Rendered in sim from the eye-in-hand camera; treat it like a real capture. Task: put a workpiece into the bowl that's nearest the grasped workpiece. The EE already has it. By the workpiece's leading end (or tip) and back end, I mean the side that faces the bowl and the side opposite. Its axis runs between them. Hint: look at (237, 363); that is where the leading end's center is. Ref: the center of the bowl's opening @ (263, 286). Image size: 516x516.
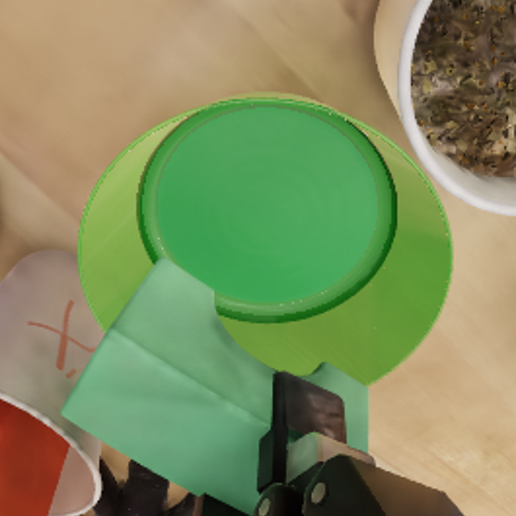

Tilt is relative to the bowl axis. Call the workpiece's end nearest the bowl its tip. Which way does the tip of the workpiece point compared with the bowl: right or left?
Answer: Right

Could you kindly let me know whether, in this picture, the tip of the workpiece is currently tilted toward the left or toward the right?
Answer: The tip is tilted toward the right.

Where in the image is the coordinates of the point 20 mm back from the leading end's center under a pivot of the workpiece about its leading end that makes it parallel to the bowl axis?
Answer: (233, 413)

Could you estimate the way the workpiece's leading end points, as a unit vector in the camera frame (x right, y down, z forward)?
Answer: [0.13, -0.42, 0.90]

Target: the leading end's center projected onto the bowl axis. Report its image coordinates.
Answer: (262, 320)

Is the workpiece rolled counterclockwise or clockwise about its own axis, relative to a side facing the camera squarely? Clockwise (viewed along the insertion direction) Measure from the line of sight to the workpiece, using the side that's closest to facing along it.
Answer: Clockwise

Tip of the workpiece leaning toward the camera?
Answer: No

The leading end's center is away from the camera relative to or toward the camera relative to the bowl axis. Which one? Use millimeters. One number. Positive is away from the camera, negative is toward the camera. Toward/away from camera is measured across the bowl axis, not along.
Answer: 18.0

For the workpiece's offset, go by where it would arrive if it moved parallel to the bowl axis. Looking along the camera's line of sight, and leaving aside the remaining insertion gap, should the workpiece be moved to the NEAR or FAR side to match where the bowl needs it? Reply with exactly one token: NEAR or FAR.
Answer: NEAR

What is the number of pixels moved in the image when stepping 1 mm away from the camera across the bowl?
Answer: 2.6

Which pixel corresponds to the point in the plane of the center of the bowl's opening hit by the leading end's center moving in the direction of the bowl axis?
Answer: (240, 329)

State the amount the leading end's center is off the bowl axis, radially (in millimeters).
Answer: 19.1
